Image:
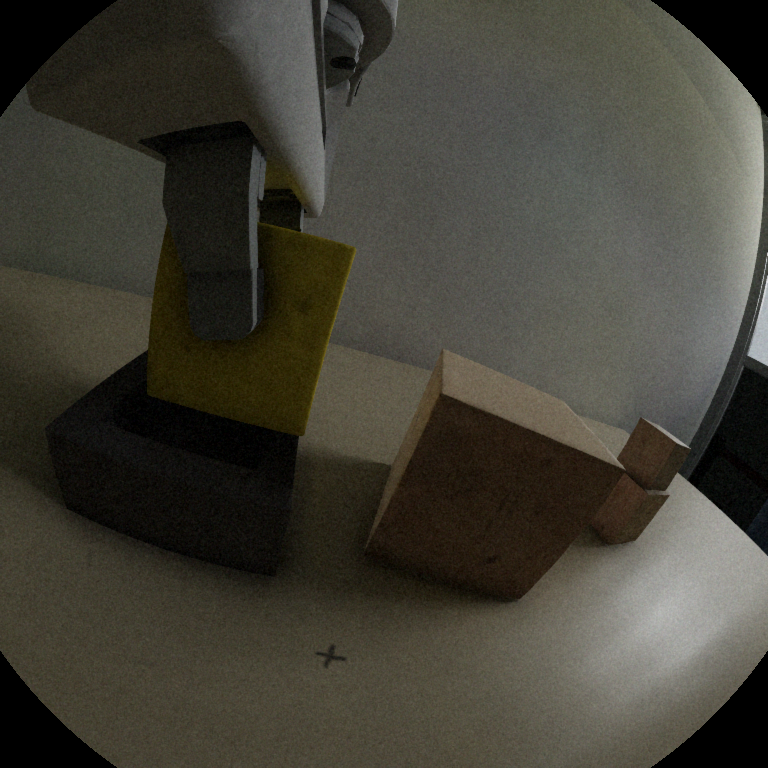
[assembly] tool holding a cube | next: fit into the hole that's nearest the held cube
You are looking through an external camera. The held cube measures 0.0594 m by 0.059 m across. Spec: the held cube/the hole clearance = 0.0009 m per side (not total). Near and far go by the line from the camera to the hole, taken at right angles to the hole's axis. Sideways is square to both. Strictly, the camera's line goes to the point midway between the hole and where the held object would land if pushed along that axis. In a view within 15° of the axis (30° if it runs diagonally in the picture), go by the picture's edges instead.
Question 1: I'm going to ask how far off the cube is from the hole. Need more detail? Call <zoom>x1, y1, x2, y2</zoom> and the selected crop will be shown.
<zoom>80, 130, 540, 590</zoom>
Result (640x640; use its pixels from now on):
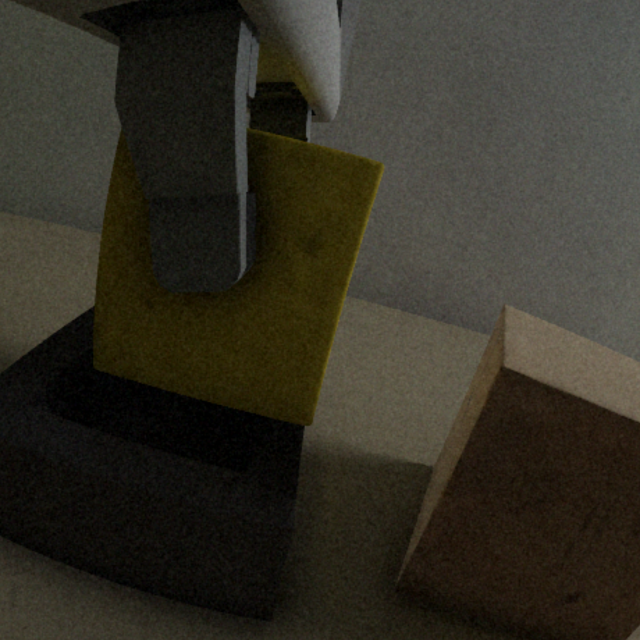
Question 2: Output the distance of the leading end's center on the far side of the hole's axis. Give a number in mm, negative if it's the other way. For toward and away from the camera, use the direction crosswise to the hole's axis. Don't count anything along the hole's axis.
5.5
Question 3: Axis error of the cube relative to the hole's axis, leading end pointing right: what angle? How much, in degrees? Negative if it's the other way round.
1.2
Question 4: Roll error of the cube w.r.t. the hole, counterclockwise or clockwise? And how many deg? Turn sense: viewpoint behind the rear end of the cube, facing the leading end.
Clockwise, 1.4°
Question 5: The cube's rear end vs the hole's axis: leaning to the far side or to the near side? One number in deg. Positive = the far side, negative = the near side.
0.7
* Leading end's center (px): [225, 353]
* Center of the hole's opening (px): [166, 381]
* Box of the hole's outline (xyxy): [26, 321, 277, 473]
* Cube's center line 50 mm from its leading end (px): [260, 186]
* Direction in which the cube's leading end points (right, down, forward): [-0.31, 0.89, 0.33]
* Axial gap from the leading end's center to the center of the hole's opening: 9.5 mm
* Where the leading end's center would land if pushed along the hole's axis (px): [220, 380]
